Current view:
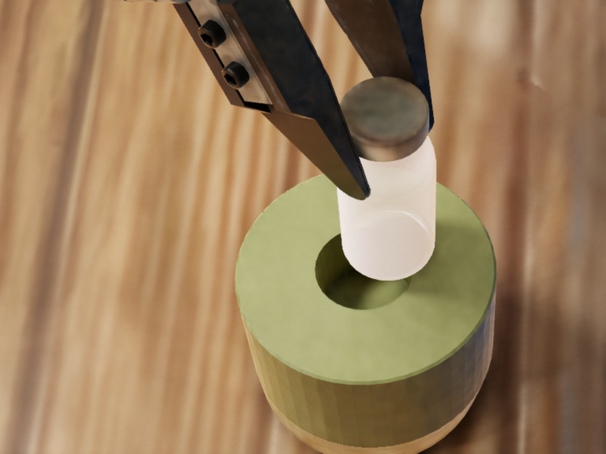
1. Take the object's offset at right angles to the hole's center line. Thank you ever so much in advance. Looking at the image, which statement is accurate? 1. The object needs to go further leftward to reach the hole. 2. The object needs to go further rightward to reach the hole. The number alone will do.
1

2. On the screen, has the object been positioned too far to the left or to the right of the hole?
It has been positioned too far to the right.

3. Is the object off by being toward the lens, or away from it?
Away from the lens, 4 mm.
